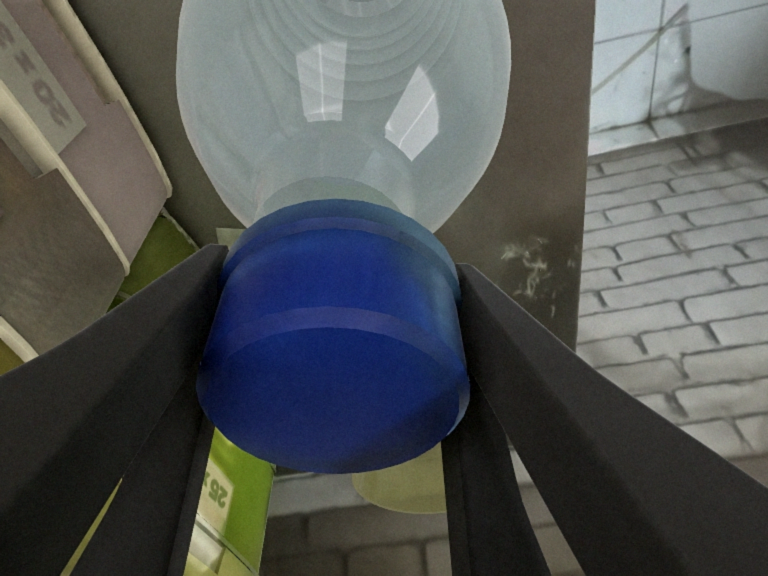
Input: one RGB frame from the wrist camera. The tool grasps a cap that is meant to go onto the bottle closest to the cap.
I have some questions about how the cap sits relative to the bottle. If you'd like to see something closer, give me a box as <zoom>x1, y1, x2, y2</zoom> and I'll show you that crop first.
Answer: <zoom>140, 110, 560, 530</zoom>
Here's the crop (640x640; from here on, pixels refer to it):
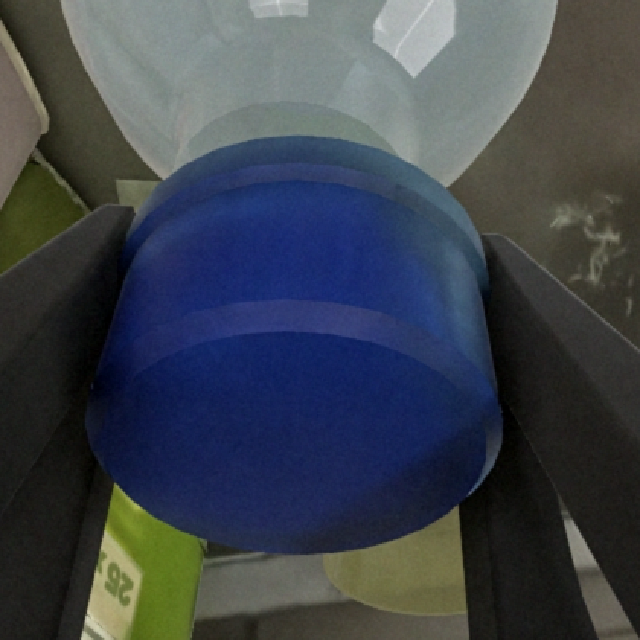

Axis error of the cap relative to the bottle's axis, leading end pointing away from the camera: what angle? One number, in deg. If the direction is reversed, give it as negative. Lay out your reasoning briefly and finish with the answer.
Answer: Leading end at (306, 288)
20 mm back along its center line: (296, 461)
If it were straight, that would be at (296, 459)
The difference has a component of 1.8 px away from the camera
At about 7.3 px/mm, that's 1.8 / 7.3 = 0.2 mm
Its rear end leans asin(0.2 / 20) = 1° that way, so its leading end points toward the camera
Final answer: -1

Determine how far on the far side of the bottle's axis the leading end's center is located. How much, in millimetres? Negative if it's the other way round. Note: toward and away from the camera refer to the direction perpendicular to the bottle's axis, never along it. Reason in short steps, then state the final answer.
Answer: Leading end at (306, 288), bottle at (292, 209)
Gap along the axis ≈ 10.3 mm
Pushed straight on, it lands at (310, 223)
Its miss has a component of 12.6 px away from the camera
Scale that way ≈ 7.33 px/mm
Offset = 12.6 / 7.33 = 1.7 mm
Final answer: 1.7

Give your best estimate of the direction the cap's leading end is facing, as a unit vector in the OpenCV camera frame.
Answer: [-0.02, -0.68, 0.74]
